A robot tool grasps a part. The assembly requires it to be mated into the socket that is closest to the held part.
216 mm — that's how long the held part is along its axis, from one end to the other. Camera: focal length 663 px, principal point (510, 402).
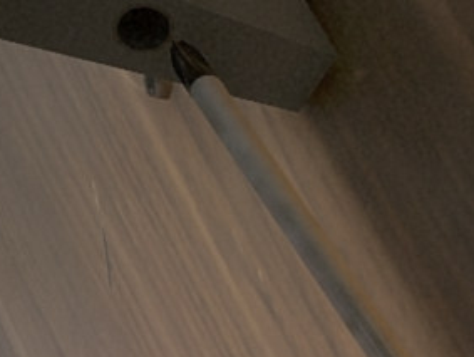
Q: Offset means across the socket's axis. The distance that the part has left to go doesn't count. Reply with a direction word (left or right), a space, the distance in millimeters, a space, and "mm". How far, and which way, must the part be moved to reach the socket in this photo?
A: left 4 mm
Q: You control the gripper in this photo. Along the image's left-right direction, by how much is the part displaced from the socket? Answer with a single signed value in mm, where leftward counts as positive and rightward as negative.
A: -4 mm
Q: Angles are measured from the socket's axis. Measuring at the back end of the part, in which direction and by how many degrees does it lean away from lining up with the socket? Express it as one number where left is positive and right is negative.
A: -4°
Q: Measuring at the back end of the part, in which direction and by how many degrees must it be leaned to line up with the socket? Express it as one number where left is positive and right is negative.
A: +4°
